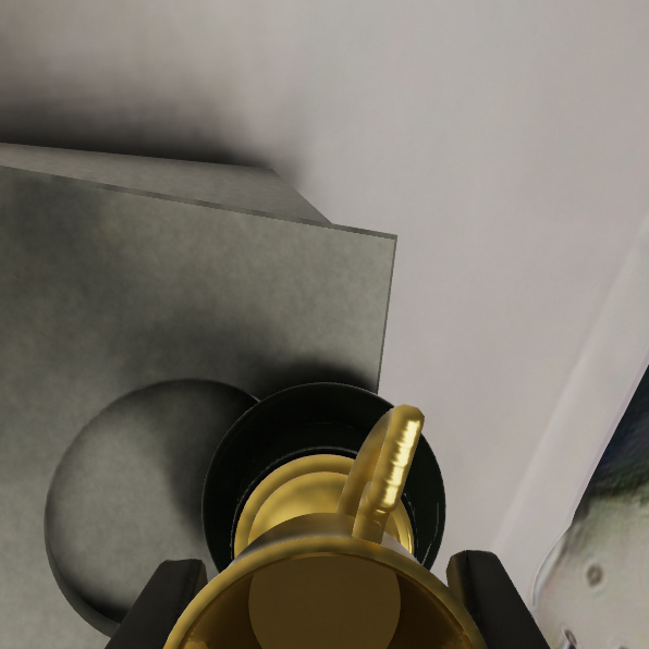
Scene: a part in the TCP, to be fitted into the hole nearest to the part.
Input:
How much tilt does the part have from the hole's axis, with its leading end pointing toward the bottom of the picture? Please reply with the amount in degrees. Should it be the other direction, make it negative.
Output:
1
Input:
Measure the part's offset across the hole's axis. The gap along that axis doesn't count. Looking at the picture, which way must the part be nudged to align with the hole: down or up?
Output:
Down
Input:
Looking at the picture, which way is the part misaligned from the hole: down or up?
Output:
Up
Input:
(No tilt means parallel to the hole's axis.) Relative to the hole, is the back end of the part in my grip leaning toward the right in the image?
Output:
No
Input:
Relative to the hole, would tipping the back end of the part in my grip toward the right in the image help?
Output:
Yes
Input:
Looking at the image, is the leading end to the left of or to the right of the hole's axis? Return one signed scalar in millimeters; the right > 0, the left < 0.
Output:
26.8
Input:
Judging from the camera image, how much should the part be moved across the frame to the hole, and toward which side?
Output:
26.8 mm toward the left
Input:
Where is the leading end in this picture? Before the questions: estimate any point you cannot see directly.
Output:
(324, 505)
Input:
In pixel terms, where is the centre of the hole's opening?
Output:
(183, 512)
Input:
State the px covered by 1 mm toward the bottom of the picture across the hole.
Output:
5.2
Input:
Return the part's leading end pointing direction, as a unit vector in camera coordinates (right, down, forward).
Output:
[-0.02, 0.12, 0.99]
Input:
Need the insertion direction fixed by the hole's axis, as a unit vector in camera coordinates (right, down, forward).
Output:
[-0.28, 0.09, 0.95]
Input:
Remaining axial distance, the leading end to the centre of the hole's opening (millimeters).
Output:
Hard to tell when looking along the axis: probably 0 to 17 mm. A look from the side would help.
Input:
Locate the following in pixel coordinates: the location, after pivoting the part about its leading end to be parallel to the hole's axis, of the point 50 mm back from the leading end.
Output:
(417, 579)
